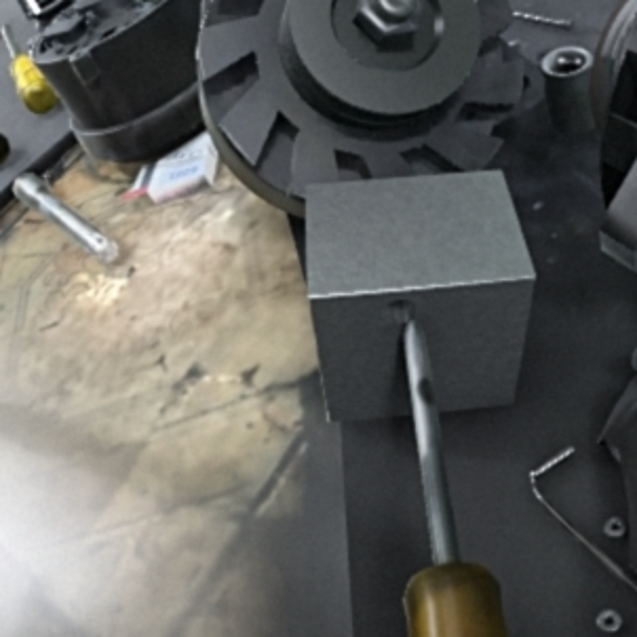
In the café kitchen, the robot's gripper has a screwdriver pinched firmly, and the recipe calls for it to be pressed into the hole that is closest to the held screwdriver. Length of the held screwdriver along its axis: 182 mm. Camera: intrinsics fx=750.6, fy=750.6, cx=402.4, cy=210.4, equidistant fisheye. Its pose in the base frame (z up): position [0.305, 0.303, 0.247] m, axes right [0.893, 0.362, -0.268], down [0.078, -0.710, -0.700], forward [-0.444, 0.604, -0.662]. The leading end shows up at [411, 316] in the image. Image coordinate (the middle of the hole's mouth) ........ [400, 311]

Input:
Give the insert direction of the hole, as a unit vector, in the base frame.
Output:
[-0.48, 0.88, 0.00]

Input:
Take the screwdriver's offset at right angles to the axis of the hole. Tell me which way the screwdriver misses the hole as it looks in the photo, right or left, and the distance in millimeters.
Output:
Right, 3 millimeters

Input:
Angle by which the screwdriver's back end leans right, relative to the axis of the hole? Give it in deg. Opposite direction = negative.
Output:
0

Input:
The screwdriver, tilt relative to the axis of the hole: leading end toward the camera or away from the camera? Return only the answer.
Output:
Away

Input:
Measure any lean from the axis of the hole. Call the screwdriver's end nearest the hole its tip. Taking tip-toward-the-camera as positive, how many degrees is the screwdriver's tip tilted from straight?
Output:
-5 degrees

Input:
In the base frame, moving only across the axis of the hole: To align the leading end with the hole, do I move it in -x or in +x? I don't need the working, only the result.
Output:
-x
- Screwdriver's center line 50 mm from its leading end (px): [431, 451]
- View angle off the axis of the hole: 50°
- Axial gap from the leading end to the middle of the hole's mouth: 2 mm
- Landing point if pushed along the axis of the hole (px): [410, 310]
